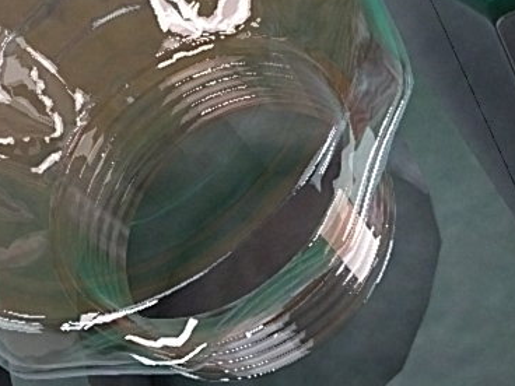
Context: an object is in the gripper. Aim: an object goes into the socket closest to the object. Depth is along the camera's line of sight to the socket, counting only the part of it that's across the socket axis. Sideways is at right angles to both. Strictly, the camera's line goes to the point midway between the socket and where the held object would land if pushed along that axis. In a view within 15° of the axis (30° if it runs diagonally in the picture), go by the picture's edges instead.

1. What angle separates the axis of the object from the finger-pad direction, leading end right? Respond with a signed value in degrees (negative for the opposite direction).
0

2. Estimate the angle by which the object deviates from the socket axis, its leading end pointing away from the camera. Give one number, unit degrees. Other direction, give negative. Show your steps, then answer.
Leading end at [248, 228]
30 mm back along its center line: [157, 124]
If it were straight, that would be at [154, 130]
The difference has a component of 2.9 px away from the camera
At about 6.15 px/mm, that's 2.9 / 6.15 = 0.5 mm
Its rear end leans asin(0.5 / 30) = 1° that way, so its leading end points toward the camera
=> -1
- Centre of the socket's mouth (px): [247, 257]
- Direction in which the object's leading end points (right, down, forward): [0.37, 0.59, 0.72]
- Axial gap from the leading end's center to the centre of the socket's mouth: 1.7 mm
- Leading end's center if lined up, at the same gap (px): [243, 253]
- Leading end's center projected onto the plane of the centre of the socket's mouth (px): [253, 233]
